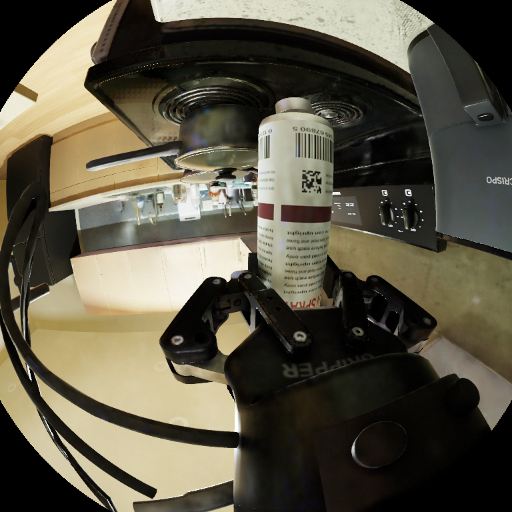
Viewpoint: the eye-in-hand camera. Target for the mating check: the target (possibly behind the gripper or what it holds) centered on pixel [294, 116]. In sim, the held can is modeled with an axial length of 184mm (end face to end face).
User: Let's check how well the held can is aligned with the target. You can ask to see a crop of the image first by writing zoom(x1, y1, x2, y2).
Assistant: zoom(180, 70, 400, 290)
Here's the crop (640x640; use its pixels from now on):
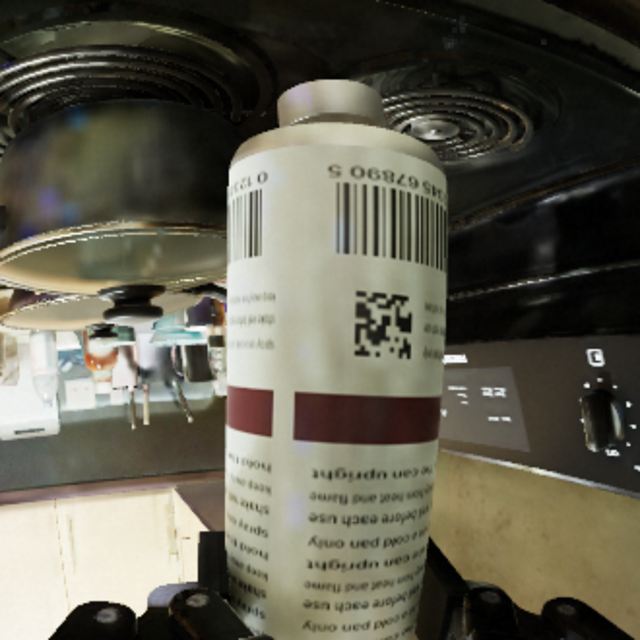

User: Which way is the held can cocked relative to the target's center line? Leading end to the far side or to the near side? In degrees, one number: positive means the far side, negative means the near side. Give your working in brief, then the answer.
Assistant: If it were straight, the held can would be seen about 68° from end-on
It's seen about 71° from end-on
Its tail end leans 71 - 68 = 3° to the far side, so its leading end points to the near side
Answer: -3

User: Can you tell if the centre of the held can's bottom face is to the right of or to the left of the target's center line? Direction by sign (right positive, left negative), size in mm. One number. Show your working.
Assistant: Leading end at (337, 157), target at (333, 135)
Gap along the axis ≈ 5.4 mm
Pushed straight on, it lands at (335, 138)
Its miss has a component of 1.8 px right
Scale that way ≈ 4.06 px/mm
Offset = 1.8 / 4.06 = 0.4 mm
Answer: 0.4
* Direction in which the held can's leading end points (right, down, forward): [0.01, -0.95, -0.32]
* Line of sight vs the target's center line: 66°
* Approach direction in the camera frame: [-0.06, -0.97, -0.25]
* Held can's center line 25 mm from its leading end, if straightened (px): (345, 250)
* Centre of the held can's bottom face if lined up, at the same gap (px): (335, 154)
